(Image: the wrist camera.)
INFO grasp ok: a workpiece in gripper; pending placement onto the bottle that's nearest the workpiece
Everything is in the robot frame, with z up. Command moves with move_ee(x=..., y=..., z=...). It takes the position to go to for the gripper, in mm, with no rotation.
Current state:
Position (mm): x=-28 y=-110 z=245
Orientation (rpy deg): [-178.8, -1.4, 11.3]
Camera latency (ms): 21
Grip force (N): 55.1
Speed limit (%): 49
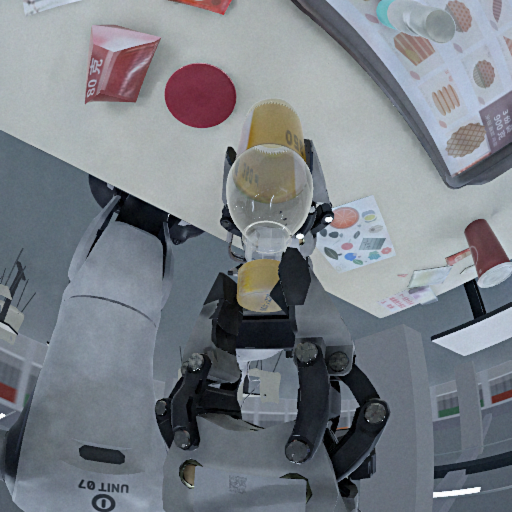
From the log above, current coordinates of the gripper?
x=-28 y=-110 z=245
